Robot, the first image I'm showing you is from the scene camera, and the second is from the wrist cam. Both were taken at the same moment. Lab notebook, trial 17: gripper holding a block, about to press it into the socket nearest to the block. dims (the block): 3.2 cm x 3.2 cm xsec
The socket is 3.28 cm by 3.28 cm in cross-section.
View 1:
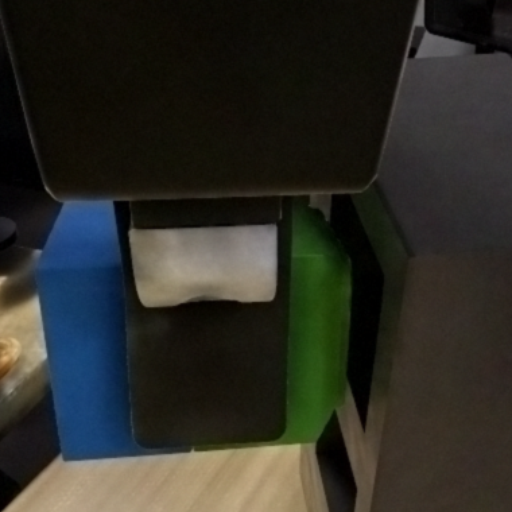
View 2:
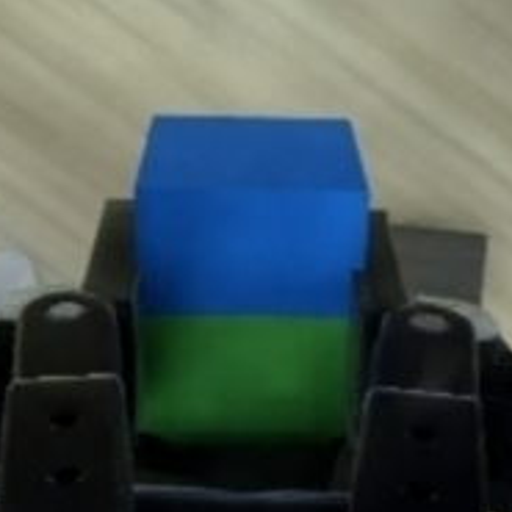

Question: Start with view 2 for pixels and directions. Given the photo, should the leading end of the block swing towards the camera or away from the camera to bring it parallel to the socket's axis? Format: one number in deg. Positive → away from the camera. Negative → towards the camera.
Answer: -2.4

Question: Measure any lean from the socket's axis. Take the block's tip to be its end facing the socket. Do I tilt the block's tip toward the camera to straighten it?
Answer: Yes.

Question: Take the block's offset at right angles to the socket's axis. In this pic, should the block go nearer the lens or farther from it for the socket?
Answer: Nearer

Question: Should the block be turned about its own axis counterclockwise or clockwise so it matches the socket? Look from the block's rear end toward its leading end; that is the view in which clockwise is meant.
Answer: Clockwise

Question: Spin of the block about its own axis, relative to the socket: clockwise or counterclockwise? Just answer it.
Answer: Counterclockwise
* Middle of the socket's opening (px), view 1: (348, 293)
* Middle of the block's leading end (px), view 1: (330, 303)
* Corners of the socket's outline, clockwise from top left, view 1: (333, 157), (385, 277), (364, 434), (324, 303)
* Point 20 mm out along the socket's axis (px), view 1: (228, 303)
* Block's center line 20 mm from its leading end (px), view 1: (211, 309)
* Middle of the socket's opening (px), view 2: (242, 425)
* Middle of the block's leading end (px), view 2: (245, 402)
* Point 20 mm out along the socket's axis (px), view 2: (245, 312)
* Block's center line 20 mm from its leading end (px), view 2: (248, 291)
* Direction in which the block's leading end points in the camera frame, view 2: [-0.03, 0.94, 0.35]
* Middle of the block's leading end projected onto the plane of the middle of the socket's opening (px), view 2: (245, 418)
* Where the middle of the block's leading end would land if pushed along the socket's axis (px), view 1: (348, 302)

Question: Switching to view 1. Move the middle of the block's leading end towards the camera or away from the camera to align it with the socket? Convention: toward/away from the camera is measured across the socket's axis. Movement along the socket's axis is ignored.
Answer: Towards

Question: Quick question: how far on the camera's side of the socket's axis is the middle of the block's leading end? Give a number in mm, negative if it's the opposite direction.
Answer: -1.2
